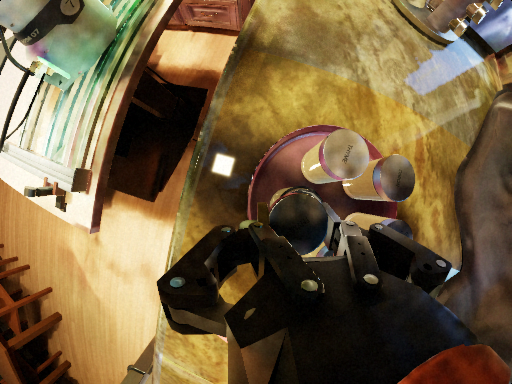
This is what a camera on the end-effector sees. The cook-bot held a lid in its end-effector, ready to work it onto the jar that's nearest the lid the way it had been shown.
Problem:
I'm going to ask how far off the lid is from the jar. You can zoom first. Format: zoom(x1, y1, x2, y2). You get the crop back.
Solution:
zoom(240, 160, 360, 280)
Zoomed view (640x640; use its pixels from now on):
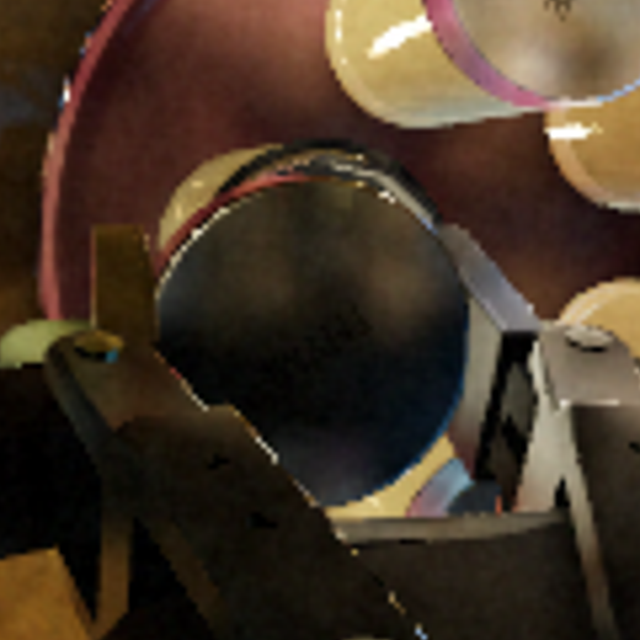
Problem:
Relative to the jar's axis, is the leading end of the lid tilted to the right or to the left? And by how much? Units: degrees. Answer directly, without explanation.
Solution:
0.5 degrees left
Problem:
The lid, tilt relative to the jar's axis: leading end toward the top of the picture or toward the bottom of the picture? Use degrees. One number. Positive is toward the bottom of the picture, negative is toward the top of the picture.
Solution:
-0.7
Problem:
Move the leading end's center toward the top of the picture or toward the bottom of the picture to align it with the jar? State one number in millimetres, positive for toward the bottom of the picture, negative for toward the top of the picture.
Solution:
-5.9
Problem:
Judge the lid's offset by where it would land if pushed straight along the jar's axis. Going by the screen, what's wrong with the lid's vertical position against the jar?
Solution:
It's low
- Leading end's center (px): x=293, y=334
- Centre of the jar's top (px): x=337, y=281
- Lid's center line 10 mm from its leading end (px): x=308, y=345
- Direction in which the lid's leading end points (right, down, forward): [-0.01, -0.01, 1.00]
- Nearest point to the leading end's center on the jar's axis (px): x=360, y=290
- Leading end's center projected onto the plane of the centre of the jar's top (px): x=275, y=320
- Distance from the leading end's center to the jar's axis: 11.0 mm
